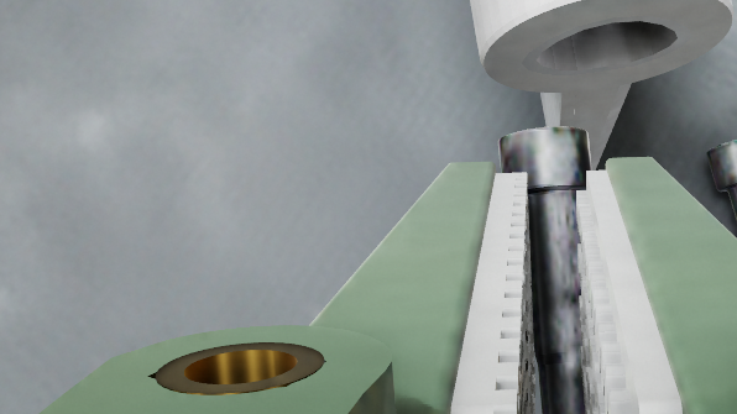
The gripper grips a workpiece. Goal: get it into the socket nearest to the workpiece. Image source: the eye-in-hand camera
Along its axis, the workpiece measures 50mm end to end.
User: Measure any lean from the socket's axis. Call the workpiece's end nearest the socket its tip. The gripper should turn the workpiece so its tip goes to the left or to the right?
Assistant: So the tip goes to the left.
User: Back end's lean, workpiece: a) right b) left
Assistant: b
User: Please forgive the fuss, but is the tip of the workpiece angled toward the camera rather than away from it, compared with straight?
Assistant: Yes
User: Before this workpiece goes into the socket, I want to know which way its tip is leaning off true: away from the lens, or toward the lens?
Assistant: Toward the lens
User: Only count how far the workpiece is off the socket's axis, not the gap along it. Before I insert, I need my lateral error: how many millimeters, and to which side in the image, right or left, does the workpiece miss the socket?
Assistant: 8.1 mm, left
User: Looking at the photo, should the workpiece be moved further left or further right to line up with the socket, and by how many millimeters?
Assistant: Further right, 8.1 mm
